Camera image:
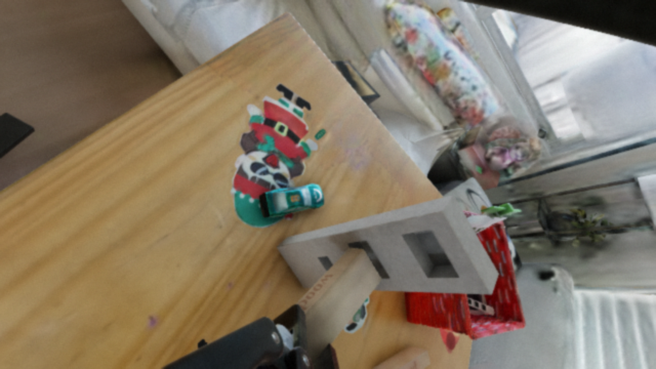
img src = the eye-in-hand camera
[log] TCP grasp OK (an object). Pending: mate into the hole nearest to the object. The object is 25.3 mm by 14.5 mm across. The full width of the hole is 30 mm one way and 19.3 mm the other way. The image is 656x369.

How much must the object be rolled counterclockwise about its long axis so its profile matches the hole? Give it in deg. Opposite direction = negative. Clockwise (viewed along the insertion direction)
5.9

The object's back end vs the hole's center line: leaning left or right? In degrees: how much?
1.6° left

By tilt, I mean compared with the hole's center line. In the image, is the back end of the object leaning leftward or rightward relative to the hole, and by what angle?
Leftward, 1.6°

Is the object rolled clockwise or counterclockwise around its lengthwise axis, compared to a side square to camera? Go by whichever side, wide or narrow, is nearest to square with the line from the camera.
Clockwise

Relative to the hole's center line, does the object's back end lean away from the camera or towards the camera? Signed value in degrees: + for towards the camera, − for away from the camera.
-7.2

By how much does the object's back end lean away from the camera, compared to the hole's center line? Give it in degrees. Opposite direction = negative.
7.2

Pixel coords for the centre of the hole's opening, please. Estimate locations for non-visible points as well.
(368, 260)

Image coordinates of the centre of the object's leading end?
(365, 263)

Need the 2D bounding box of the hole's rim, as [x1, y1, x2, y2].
[347, 240, 390, 278]

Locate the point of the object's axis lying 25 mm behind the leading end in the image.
(341, 290)

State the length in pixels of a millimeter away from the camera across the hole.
0.9

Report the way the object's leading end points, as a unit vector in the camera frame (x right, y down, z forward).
[0.66, -0.53, 0.53]

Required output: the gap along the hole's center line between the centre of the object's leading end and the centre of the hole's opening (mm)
3

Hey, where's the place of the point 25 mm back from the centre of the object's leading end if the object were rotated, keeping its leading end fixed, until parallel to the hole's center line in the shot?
(343, 290)

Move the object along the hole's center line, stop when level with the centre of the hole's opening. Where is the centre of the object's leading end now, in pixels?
(367, 260)

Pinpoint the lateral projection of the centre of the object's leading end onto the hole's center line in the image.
(365, 263)

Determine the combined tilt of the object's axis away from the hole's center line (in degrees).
7.4
